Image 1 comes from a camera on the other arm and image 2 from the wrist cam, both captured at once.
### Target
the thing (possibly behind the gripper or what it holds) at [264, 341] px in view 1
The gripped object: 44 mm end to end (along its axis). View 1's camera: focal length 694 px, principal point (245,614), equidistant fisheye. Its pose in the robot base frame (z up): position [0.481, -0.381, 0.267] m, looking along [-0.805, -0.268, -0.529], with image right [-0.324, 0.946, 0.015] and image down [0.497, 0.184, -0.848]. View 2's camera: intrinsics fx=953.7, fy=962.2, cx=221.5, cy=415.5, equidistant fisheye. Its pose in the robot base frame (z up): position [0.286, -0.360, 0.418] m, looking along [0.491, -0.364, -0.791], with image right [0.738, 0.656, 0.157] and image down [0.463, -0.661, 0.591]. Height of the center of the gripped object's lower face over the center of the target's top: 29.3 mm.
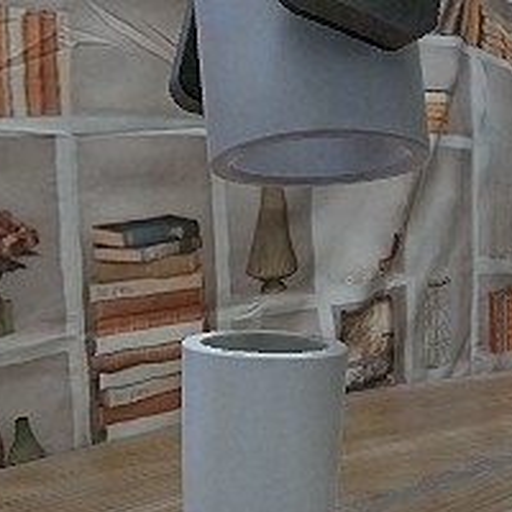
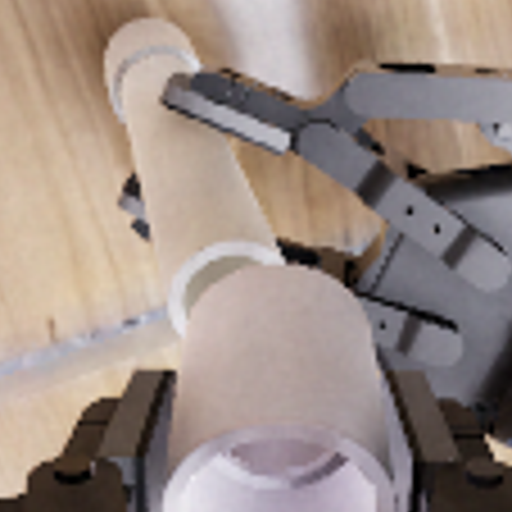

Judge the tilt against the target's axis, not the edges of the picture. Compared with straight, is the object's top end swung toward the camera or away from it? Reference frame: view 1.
The top end is swung away from the camera.
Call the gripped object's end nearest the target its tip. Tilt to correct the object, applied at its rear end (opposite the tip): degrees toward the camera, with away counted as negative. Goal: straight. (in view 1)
10°
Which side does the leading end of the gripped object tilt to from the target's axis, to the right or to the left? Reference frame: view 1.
right
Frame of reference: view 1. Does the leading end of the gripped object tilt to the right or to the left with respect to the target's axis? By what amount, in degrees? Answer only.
right, 6°
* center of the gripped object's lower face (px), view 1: (320,163)
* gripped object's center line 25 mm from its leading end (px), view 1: (306,26)
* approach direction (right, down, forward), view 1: [-0.01, 0.85, 0.53]
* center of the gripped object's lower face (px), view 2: (277,345)
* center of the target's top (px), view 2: (231,300)
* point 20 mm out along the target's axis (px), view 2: (249,352)
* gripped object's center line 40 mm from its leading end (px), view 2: (279,498)
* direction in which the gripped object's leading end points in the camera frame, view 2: [0.04, -0.61, 0.79]
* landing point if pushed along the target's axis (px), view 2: (248,268)
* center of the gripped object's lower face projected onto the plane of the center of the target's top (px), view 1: (313,342)
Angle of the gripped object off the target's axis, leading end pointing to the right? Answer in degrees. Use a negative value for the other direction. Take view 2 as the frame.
11
